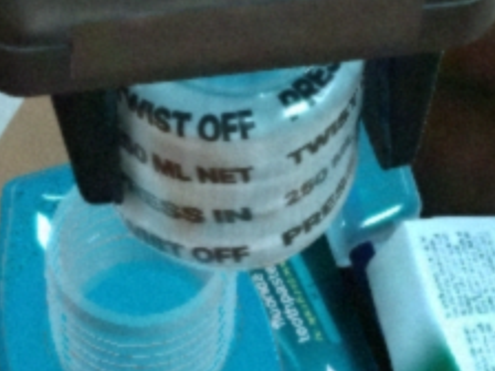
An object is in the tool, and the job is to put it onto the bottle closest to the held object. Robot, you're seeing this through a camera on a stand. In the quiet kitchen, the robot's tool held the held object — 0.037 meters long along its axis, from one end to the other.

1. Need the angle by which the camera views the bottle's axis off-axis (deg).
27 deg
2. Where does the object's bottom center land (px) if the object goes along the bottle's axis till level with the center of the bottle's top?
(226, 179)
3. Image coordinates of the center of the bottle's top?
(140, 241)
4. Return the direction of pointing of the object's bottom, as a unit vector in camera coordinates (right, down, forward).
[-0.08, 0.53, 0.84]
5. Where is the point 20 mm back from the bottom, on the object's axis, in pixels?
(231, 87)
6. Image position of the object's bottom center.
(227, 168)
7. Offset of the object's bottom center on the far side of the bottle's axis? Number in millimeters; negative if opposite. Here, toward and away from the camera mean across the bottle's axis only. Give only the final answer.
9
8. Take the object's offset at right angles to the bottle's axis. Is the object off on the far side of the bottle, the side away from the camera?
Yes
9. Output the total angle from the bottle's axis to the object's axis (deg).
0 deg
